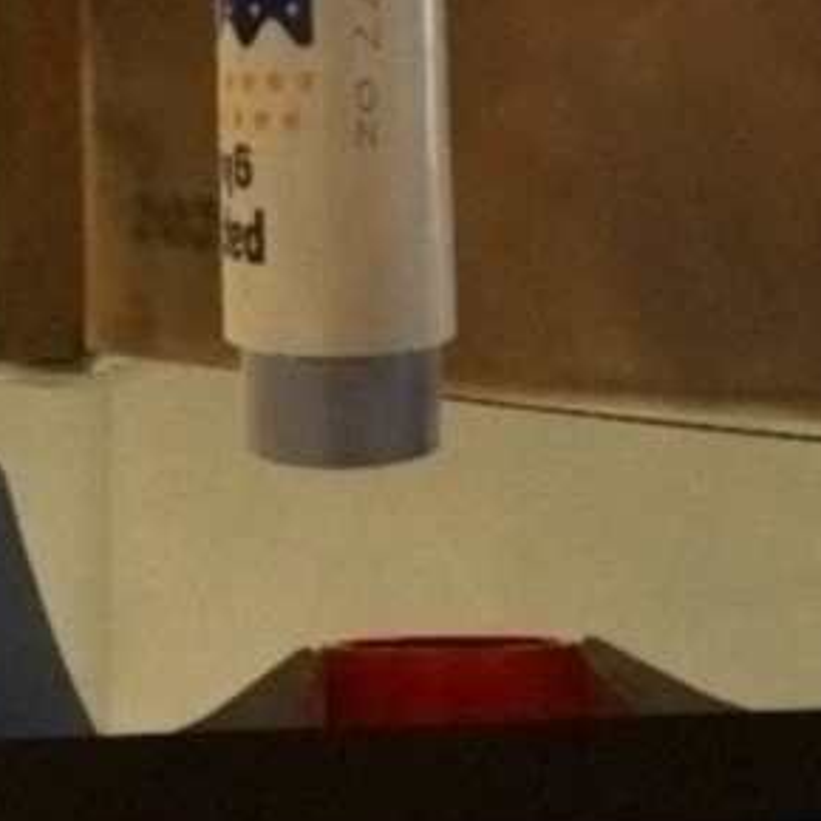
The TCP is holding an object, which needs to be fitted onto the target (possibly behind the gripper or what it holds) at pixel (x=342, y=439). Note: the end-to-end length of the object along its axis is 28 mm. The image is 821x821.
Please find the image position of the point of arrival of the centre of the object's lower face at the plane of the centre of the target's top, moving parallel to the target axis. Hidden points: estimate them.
[444, 456]
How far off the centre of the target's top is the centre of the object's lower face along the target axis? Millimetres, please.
18.7 mm
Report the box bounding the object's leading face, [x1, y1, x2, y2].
[318, 636, 578, 649]
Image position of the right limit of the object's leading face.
[577, 640]
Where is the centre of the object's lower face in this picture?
[447, 642]
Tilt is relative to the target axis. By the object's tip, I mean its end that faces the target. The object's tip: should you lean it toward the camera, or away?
toward
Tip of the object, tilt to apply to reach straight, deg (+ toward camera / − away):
19°
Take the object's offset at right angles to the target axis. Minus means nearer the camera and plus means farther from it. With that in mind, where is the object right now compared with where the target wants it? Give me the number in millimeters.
-6.5 mm
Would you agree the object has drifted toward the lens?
Yes
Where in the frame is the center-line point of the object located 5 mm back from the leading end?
[449, 697]
